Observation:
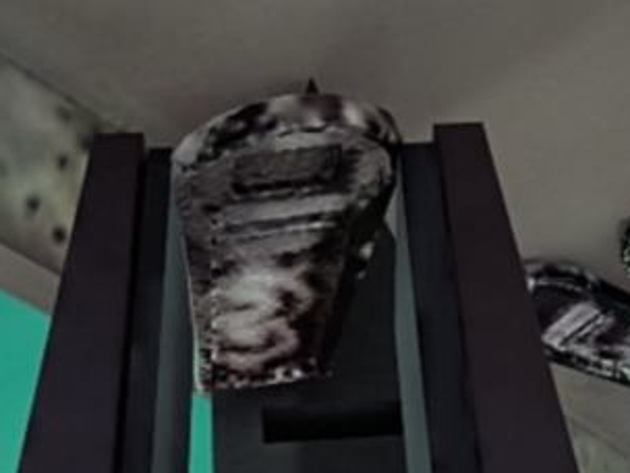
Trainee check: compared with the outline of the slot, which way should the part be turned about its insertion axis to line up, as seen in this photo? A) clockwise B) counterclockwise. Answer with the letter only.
A
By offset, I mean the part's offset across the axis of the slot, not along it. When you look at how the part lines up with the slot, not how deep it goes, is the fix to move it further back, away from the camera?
No
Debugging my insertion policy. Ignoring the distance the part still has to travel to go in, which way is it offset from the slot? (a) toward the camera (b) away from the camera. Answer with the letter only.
b
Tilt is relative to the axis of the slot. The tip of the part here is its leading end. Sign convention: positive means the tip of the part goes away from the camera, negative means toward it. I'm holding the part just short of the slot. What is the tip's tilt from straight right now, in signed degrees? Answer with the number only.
12
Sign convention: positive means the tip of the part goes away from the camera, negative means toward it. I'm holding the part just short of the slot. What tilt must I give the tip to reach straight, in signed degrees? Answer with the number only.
-12
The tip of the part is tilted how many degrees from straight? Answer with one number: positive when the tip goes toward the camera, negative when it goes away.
-12°
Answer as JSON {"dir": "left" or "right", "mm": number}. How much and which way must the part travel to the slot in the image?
{"dir": "right", "mm": 7.7}
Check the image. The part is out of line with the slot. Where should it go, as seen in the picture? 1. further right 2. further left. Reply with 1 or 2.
1
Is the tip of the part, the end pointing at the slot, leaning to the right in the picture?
No
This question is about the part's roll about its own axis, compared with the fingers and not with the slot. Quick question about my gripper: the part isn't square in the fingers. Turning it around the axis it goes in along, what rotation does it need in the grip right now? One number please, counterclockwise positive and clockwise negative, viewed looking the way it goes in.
-9°
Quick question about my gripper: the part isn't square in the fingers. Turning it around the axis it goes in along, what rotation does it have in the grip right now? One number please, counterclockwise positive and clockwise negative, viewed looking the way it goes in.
9°
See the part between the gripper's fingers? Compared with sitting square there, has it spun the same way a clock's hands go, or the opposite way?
It has spun the opposite way to a clock's hands, by 9°.
